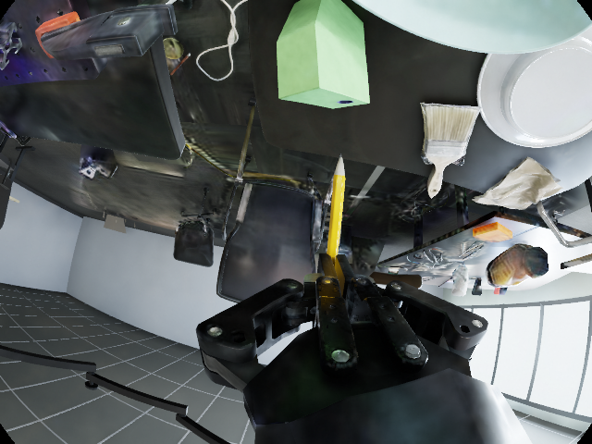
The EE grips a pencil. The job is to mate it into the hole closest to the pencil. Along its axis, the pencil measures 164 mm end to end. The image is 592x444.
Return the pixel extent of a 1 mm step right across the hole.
1.7
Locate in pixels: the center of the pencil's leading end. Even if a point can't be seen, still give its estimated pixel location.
[341, 153]
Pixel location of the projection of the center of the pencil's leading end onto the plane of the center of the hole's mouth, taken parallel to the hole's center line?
[338, 103]
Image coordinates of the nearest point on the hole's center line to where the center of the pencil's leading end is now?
[347, 153]
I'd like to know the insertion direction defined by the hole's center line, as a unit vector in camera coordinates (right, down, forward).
[-0.05, -0.96, -0.26]
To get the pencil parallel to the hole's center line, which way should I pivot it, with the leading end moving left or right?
Left
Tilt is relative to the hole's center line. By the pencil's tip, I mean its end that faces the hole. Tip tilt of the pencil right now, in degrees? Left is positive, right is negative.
-6°
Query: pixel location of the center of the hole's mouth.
[345, 102]
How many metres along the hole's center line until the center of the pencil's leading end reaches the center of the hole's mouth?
0.0317 m
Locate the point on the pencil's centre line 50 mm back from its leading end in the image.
[334, 230]
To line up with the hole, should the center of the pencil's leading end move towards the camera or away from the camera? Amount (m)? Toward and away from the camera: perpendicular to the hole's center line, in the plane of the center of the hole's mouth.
Can't tell exactly from this view: somewhere between 0.0080 m towards and 0.0050 m away. I'd look again from closer, or from another side.
